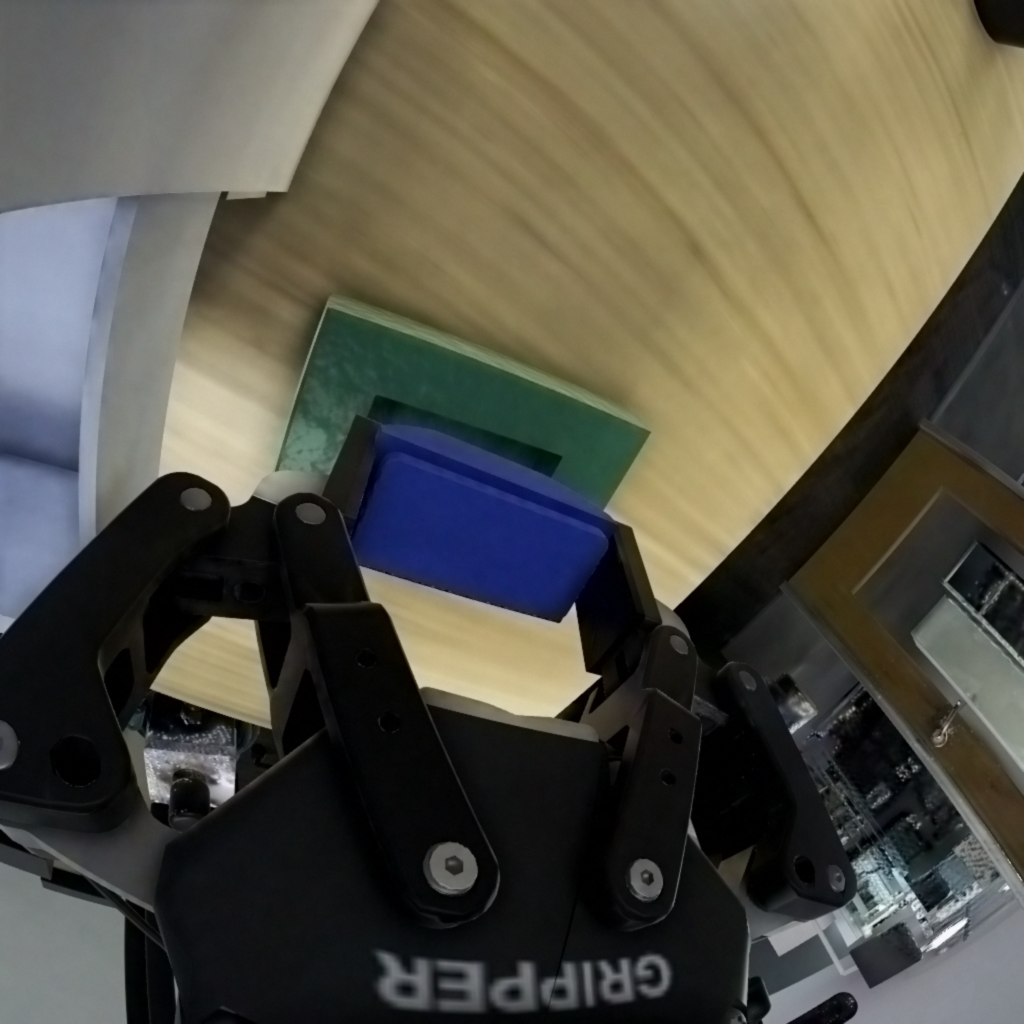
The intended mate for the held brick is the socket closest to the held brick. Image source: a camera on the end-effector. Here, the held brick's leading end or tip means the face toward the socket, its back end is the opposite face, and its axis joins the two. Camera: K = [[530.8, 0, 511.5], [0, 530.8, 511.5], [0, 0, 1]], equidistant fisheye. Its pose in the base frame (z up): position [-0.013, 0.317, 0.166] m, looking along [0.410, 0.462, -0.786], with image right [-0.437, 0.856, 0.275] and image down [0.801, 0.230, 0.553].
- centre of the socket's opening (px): (454, 471)
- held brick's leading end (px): (467, 506)
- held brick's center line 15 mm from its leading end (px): (478, 532)
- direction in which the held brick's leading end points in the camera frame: [-0.24, -0.43, 0.87]
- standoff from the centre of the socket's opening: 26 mm
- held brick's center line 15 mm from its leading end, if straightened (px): (480, 539)
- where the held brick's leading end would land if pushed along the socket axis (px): (450, 460)
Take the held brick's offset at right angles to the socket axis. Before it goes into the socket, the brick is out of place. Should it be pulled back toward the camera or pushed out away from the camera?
Pushed out
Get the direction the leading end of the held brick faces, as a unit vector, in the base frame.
[0.11, 0.09, -0.99]
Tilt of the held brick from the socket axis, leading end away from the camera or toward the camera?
away
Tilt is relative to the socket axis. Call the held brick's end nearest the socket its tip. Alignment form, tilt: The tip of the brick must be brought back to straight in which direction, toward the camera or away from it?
The tip must be brought back 8.5° toward the camera.
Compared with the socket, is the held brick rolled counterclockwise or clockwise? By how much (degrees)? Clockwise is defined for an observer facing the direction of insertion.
2.8° clockwise
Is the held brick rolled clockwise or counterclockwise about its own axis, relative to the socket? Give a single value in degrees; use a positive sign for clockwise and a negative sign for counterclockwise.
2.8
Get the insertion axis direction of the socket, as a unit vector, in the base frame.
[0.00, 0.00, -1.00]
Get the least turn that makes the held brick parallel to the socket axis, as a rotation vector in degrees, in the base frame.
[-5, 7, 0]
